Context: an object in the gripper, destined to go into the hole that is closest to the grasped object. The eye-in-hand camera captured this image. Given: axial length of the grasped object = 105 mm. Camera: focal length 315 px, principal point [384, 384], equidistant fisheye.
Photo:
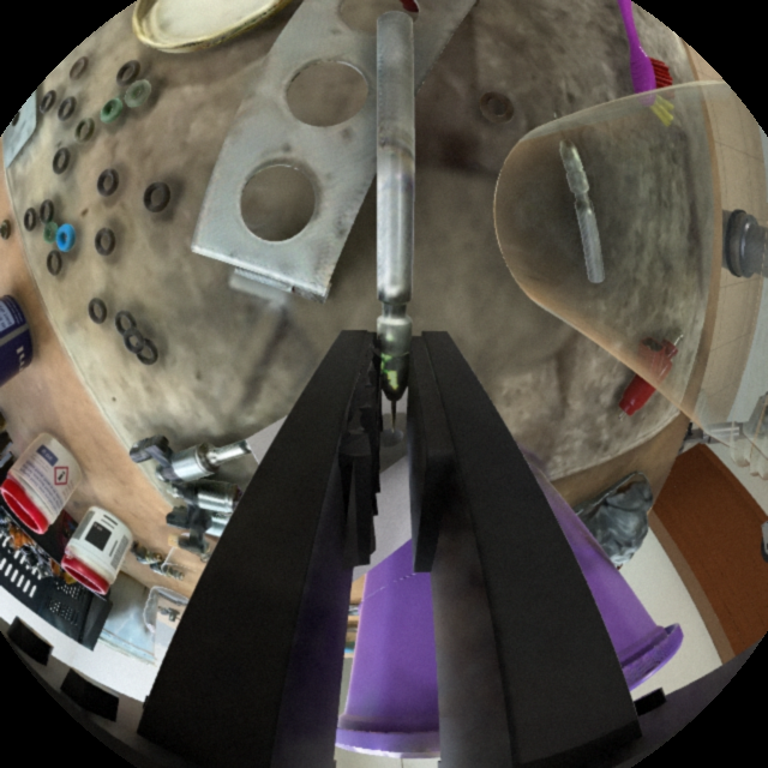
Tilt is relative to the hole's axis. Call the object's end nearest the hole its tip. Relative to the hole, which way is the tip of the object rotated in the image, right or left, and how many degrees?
Left, 12 degrees
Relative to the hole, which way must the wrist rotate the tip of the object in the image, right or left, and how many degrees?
Right, 12 degrees
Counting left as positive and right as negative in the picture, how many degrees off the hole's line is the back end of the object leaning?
-12°
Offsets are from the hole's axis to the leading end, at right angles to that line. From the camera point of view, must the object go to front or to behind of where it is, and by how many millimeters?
To behind, 2 mm
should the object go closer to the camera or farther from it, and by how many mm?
farther from the camera, 2 mm
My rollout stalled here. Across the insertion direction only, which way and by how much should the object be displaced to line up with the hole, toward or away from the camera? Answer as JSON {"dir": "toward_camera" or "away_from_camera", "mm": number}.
{"dir": "away_from_camera", "mm": 2}
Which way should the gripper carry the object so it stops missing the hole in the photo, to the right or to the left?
It should carry it to the left.
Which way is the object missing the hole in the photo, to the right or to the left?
It's missing it to the right.
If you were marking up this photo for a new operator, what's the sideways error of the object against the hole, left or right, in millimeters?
Right, 1 mm
